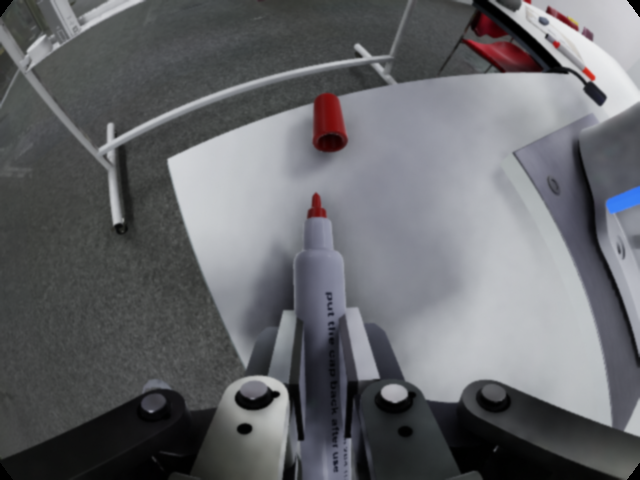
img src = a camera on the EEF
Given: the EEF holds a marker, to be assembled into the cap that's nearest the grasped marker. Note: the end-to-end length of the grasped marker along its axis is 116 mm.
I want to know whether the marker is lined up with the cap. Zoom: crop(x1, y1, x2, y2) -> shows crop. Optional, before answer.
crop(190, 70, 410, 290)
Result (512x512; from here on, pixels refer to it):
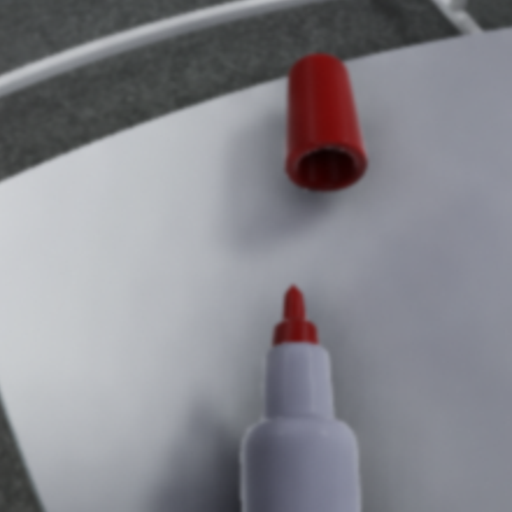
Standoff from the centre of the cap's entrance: 28 mm
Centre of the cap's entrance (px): [326, 169]
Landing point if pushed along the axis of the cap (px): [287, 149]
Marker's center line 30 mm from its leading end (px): [299, 467]
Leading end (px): [293, 283]
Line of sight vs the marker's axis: 62°
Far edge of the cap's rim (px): [326, 187]
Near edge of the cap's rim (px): [326, 150]
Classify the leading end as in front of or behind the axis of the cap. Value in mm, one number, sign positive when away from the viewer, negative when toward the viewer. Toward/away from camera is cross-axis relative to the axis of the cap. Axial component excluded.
-7
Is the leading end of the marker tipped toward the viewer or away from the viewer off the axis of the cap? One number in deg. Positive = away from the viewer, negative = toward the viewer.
0
